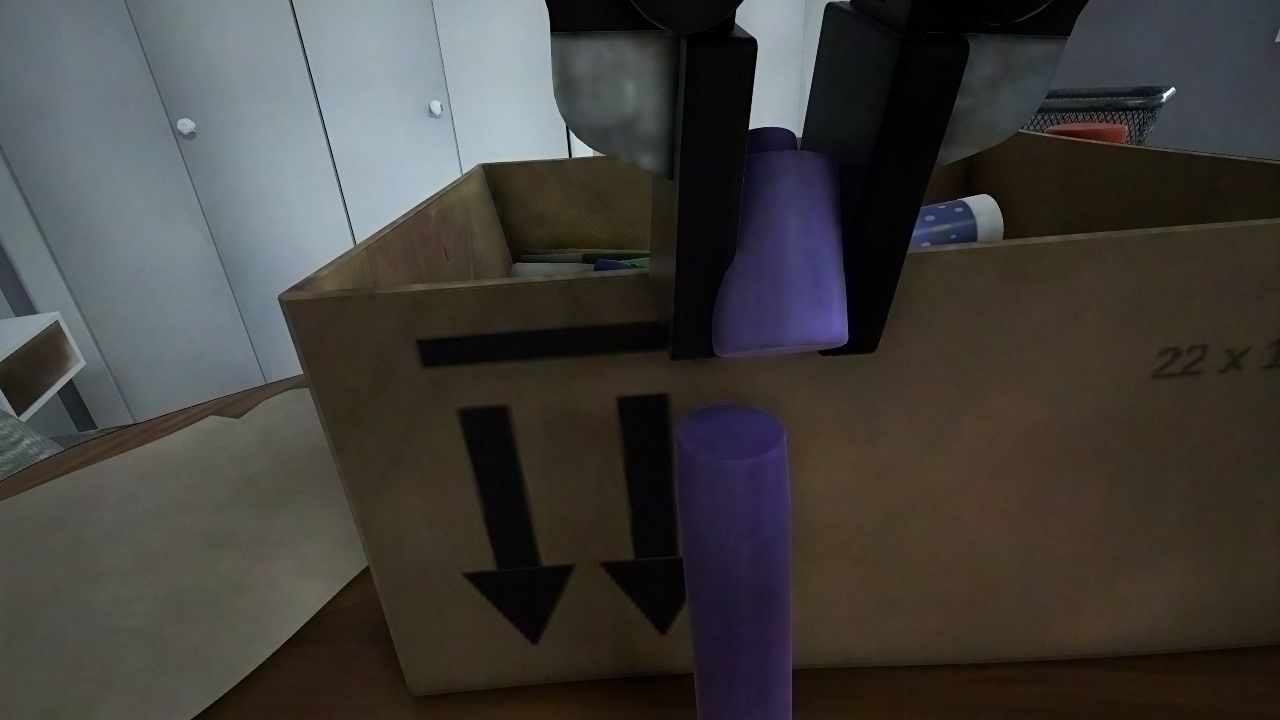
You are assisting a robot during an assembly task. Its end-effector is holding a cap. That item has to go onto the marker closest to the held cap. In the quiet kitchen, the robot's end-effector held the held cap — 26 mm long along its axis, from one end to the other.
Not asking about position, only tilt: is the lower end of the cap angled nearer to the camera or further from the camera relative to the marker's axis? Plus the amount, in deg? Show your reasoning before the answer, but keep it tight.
If it were straight, the cap would be seen about 66° from end-on
It's seen about 94° from end-on
Its back end leans 94 - 66 = 28° further from the camera, so its lower end points nearer to the camera
Answer: nearer, 28°

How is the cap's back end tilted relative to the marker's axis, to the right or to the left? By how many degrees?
left, 4°

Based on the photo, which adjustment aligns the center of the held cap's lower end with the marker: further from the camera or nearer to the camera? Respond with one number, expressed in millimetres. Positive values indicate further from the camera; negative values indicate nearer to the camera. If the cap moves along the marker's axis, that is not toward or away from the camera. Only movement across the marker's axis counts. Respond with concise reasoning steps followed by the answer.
Lower end at (779, 351), marker at (729, 429)
Gap along the axis ≈ 15.3 mm
Pushed straight on, it lands at (778, 458)
Its miss has a component of 27.8 px nearer to the camera
Scale that way ≈ 3.94 px/mm
Offset = 27.8 / 3.94 = 7.1 mm
Answer: 7.1

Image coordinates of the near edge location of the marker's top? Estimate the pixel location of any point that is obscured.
(727, 460)

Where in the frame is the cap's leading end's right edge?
(848, 345)

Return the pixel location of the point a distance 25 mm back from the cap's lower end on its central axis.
(762, 149)

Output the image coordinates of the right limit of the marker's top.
(786, 430)

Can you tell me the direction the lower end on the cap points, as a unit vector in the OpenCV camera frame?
[0.07, 1.00, -0.07]

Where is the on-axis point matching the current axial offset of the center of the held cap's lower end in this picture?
(727, 329)

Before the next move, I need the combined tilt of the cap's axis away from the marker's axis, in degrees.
28°
